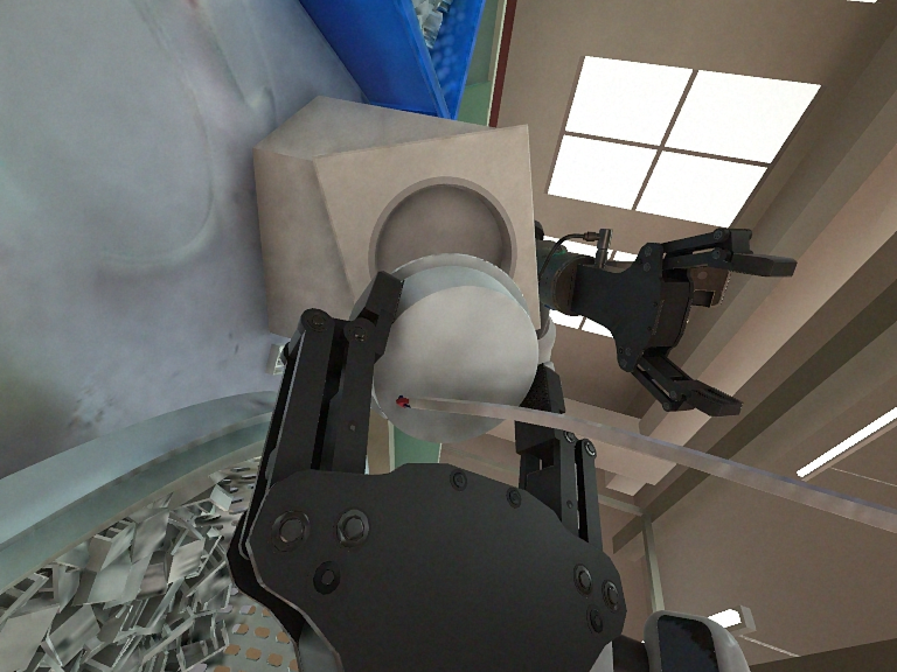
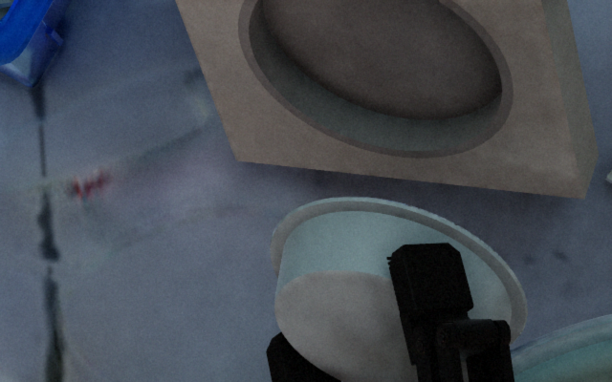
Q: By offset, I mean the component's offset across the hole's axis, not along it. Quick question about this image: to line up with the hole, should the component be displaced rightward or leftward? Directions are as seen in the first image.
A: It should be displaced rightward.
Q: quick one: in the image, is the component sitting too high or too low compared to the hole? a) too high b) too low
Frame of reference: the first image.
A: b
